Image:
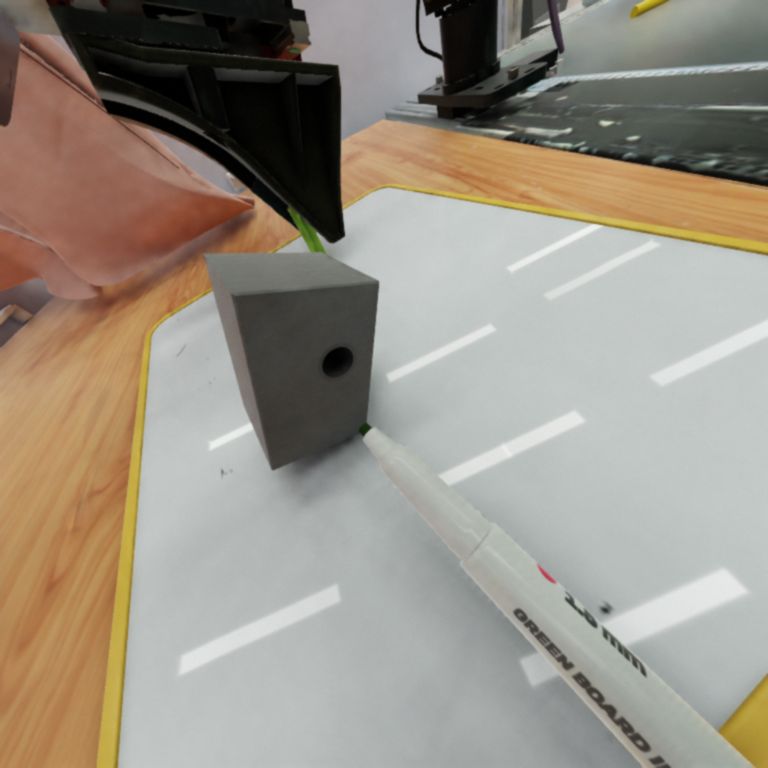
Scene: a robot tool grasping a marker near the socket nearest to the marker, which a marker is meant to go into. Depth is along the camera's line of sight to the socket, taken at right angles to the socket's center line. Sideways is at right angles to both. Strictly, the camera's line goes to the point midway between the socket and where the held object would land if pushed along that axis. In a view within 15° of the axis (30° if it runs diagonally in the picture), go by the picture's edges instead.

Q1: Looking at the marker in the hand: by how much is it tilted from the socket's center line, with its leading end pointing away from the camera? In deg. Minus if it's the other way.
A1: -11
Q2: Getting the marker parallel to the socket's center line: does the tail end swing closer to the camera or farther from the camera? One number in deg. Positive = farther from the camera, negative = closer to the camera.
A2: -11
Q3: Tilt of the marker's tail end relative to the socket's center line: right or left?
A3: right
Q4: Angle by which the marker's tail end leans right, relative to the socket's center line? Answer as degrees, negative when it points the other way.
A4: 3
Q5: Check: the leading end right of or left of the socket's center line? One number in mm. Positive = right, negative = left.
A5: -7
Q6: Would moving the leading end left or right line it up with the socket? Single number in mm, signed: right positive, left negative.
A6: 7
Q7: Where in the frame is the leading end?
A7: (363, 427)
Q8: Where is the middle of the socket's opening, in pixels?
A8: (338, 362)
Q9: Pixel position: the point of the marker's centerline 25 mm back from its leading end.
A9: (444, 509)
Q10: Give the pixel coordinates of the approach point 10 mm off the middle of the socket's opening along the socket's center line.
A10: (354, 379)
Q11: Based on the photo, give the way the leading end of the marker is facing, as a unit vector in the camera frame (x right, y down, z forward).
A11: [-0.68, -0.57, 0.46]
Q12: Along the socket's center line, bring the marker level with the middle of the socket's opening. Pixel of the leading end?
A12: (317, 374)
